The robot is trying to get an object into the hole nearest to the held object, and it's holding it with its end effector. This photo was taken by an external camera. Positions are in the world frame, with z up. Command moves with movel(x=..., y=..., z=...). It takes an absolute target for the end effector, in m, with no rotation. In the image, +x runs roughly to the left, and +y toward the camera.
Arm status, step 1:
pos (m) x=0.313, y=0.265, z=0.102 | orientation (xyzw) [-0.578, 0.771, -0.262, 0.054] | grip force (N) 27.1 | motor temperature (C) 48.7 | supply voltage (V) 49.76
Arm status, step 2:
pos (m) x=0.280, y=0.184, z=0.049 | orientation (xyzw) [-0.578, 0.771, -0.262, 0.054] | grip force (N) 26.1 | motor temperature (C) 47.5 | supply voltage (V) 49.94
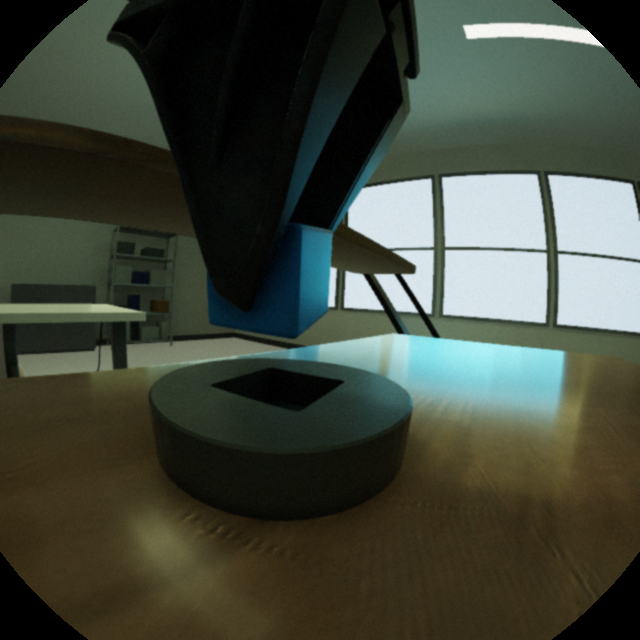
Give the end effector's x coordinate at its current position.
0.280 m
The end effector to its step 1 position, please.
movel(x=0.313, y=0.265, z=0.102)
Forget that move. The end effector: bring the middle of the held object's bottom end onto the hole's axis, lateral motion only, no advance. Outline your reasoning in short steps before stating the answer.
Now at x=0.280, y=0.184, z=0.049
Move by x=-0.003, y=-0.002, z=0.000
x: 0.280 - 0.003 = 0.277
y: 0.184 - 0.002 = 0.182
z: 0.049 + 0.000 = 0.049
So: movel(x=0.277, y=0.182, z=0.049)
